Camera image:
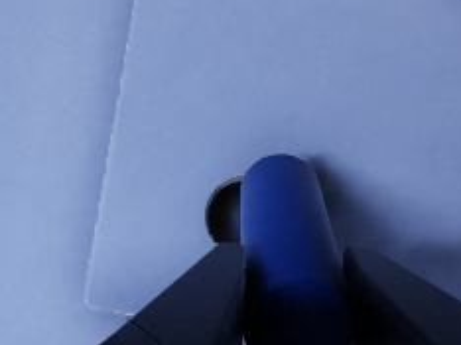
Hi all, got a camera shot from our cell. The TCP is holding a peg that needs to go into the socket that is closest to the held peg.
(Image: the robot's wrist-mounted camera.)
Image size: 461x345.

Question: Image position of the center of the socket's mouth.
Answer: x=245, y=216
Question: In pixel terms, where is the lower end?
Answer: x=279, y=189
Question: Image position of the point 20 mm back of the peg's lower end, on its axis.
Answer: x=285, y=234
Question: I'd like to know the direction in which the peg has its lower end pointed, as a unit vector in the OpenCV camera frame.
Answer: [0.00, -0.40, 0.92]
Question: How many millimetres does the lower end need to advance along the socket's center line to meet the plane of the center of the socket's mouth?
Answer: Unclear when looking along the axis: roughly 0 to 13 mm. A look from the side would settle it.
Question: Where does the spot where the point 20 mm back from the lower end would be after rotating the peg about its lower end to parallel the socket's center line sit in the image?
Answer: x=288, y=182
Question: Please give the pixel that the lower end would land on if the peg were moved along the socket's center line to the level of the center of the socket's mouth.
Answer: x=277, y=191
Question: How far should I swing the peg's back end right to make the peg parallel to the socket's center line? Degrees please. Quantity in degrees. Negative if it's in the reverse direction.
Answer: 0.7
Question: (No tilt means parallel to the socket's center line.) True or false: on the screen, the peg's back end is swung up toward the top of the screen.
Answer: False
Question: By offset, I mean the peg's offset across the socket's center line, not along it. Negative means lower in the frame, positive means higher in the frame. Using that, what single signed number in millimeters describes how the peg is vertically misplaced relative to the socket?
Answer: +5.1 mm
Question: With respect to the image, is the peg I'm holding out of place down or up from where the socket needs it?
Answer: up
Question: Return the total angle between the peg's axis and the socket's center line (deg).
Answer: 27.0
